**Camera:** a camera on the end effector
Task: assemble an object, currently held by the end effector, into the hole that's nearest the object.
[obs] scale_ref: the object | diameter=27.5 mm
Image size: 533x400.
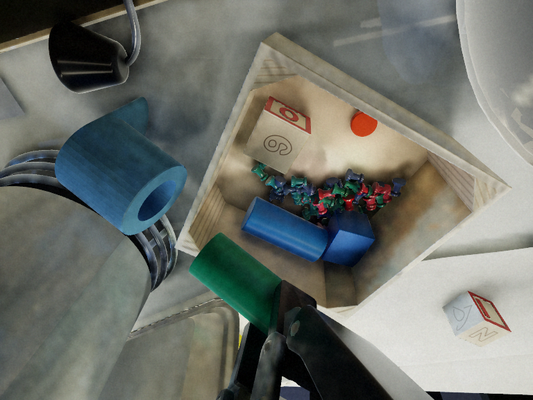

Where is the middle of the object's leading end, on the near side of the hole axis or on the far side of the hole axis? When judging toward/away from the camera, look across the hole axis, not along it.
Near side
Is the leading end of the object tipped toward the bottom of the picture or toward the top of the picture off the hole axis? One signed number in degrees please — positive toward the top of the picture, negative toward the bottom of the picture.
0.4
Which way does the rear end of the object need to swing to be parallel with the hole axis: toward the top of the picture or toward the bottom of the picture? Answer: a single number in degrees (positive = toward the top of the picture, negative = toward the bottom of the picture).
0.4
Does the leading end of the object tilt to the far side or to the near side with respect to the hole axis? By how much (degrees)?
Far side, 1.0 degrees
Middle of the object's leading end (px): [205, 251]
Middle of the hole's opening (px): [157, 200]
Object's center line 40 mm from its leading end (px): [262, 296]
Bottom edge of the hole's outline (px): [139, 220]
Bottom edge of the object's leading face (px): [188, 271]
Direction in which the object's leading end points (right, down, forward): [-0.80, -0.60, 0.09]
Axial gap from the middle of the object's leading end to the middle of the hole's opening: 4.09 cm
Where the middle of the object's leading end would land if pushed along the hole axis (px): [148, 207]
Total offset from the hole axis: 0.72 cm
